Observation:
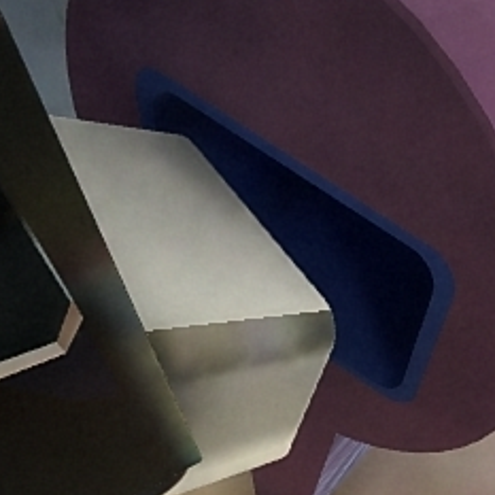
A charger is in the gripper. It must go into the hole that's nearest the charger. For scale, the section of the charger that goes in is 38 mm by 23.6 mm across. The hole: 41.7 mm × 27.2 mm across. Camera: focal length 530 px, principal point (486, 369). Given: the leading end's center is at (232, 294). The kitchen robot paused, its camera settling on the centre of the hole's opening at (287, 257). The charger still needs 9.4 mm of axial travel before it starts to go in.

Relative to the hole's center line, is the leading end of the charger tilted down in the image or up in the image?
Down
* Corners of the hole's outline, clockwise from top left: (146, 76), (442, 263), (397, 398), (176, 252)
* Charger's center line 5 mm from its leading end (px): (190, 297)
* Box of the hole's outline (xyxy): [146, 76, 442, 398]
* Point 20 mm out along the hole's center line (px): (159, 343)
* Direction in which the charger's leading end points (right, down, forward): [0.59, -0.18, 0.79]
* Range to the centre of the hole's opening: 7.7 cm
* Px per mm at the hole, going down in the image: 8.1
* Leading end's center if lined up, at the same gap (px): (234, 293)
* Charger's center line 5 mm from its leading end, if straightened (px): (199, 316)
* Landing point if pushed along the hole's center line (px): (286, 258)
